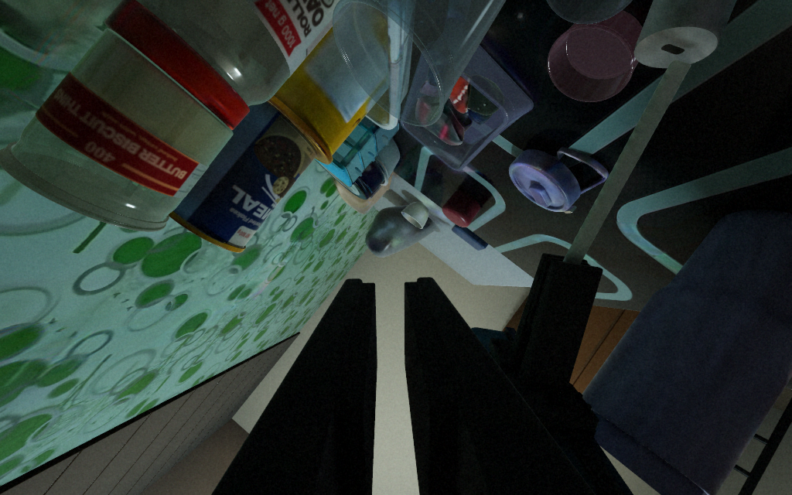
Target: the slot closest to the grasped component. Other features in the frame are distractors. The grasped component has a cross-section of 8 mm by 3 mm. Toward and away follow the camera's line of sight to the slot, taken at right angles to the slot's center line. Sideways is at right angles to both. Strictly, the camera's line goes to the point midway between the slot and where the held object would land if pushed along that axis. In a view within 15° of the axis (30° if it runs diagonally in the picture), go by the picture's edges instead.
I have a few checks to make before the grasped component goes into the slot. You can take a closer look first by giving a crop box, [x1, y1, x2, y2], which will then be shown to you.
[620, 20, 730, 130]
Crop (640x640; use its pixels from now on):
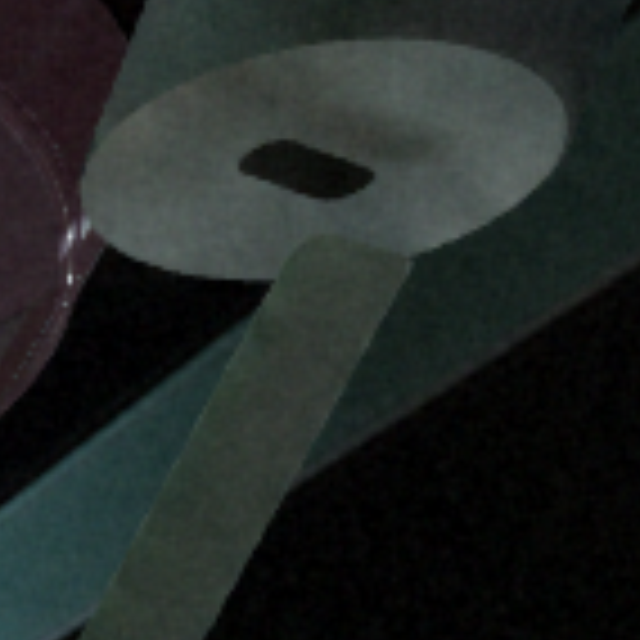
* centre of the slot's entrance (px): (305, 170)
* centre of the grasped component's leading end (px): (353, 253)
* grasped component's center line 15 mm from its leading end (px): (244, 450)
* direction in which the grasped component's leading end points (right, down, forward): [0.36, -0.91, -0.22]
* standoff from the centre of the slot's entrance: 0.0074 m
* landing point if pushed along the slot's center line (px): (392, 156)
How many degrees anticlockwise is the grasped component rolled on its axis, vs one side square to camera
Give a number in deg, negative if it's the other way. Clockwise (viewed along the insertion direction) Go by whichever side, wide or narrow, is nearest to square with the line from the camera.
-22.9
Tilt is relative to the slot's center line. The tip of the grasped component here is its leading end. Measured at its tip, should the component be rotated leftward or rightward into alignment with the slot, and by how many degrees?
Leftward, 6.5°
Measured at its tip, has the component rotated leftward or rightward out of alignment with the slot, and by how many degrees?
Rightward, 6.5°
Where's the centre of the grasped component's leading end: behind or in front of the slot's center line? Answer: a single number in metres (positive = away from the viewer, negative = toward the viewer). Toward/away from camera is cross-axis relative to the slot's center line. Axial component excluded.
-0.0012
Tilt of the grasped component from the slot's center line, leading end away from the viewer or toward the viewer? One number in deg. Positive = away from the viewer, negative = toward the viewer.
-3.7
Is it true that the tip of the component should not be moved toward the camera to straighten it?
Yes
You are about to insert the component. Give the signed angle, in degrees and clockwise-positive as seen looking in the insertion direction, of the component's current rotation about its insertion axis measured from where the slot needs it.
-9.6°
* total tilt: 7.5 degrees
